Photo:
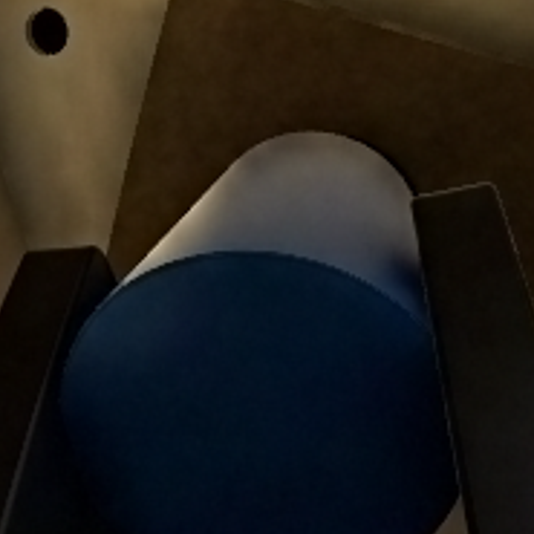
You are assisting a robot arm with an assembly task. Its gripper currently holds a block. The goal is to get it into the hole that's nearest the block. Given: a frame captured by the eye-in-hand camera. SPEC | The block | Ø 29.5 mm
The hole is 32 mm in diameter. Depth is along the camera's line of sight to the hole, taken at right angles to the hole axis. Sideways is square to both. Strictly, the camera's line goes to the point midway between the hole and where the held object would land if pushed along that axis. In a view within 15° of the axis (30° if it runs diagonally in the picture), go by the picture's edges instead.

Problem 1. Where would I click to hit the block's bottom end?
(313, 235)

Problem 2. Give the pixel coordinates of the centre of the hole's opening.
(327, 225)

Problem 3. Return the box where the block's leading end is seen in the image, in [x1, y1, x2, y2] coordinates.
[207, 131, 420, 333]

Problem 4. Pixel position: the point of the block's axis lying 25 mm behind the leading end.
(298, 293)

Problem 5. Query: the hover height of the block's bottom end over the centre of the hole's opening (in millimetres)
25.0

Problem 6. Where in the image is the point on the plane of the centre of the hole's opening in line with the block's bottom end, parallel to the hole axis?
(333, 190)

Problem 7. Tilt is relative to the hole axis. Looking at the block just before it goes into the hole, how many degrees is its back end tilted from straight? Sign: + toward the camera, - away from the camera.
+4°

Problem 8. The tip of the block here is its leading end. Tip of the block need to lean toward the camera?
Yes

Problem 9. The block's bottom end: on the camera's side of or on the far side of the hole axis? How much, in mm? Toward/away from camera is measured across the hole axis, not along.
6.1 mm to the camera's side

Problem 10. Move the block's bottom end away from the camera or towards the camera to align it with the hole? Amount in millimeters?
6.1 mm away

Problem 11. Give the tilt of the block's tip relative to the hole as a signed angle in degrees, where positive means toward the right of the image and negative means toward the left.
-3°

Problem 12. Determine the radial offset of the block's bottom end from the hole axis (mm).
6.3
